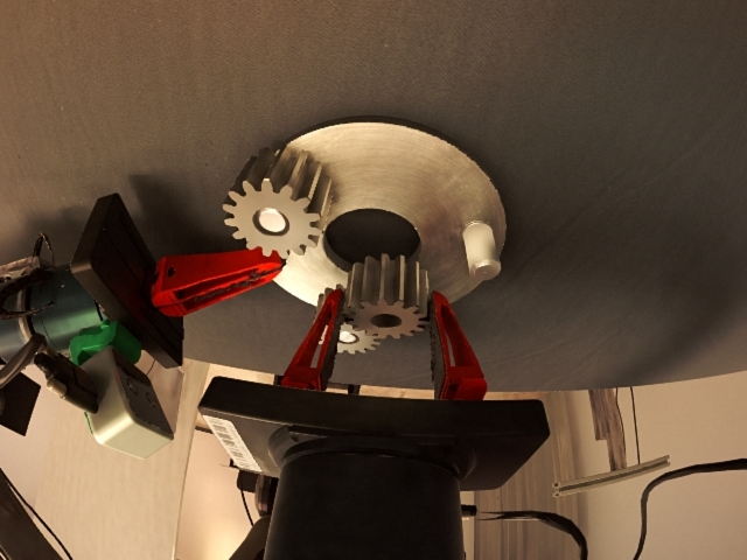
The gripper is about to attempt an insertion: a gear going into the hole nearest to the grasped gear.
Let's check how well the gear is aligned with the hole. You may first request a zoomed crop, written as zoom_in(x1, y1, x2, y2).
zoom_in(310, 140, 560, 390)
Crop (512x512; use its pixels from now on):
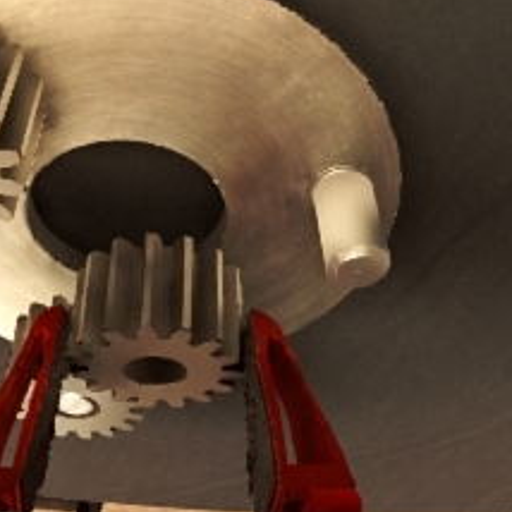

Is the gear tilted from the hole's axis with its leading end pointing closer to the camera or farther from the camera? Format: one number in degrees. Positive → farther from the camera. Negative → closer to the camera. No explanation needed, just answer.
-4

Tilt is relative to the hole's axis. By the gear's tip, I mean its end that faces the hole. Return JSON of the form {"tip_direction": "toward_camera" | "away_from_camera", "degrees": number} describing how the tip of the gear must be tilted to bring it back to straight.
{"tip_direction": "away_from_camera", "degrees": 4}

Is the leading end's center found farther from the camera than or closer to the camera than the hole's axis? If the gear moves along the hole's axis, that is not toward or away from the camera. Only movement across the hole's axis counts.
Farther

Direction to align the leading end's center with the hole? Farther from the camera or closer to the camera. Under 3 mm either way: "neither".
Closer

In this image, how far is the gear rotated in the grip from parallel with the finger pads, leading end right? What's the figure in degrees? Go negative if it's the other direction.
0
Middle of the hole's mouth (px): (125, 219)
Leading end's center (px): (159, 283)
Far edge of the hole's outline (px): (123, 283)
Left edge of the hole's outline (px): (25, 214)
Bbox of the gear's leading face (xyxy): [79, 232, 241, 325]
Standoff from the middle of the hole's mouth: 9 mm
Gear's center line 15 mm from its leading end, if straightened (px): (157, 331)
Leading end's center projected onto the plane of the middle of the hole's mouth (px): (160, 258)
